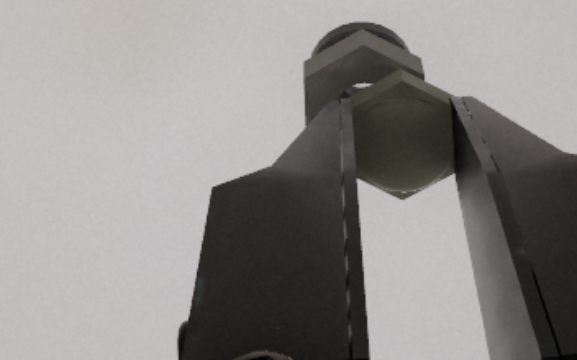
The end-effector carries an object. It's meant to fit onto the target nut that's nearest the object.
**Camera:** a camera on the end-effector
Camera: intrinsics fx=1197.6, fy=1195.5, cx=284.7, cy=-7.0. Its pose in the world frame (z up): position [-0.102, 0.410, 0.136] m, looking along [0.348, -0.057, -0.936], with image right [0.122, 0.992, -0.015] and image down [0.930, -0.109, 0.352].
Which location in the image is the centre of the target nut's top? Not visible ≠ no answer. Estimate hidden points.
(365, 111)
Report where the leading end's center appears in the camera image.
(400, 125)
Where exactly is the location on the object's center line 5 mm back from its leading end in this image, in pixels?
(403, 145)
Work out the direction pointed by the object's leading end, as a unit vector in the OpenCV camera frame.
[0.02, -0.35, 0.94]
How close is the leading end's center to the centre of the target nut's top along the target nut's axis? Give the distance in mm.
2 mm
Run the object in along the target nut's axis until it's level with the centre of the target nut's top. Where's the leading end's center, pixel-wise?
(398, 118)
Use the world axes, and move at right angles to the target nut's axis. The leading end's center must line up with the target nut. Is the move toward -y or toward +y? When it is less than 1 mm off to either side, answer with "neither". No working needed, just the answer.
-y
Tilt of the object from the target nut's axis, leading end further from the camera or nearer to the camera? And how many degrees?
0°
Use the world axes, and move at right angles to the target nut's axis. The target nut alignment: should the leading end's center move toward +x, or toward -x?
-x
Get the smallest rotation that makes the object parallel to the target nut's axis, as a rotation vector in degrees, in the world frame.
[0, 0, 0]
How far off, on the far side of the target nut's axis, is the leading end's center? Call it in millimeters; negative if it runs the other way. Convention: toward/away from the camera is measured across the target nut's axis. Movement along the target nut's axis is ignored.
2
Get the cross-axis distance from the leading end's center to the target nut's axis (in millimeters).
4 mm
